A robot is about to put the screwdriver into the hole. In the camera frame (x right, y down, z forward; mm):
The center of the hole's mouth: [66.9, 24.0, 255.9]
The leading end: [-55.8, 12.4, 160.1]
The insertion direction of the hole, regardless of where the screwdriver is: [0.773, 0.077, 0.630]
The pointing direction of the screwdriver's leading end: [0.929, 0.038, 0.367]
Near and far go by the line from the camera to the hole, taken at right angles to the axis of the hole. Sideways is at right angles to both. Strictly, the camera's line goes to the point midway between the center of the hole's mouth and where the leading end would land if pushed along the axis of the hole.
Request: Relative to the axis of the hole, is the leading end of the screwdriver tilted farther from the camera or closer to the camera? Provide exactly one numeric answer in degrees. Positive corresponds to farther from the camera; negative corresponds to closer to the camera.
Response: -18
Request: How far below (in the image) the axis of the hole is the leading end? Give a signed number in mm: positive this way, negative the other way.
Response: 0
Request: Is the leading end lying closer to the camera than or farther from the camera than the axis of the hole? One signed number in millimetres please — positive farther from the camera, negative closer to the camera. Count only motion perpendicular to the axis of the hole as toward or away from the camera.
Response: 3
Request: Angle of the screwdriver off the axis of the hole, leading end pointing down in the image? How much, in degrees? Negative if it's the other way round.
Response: -1
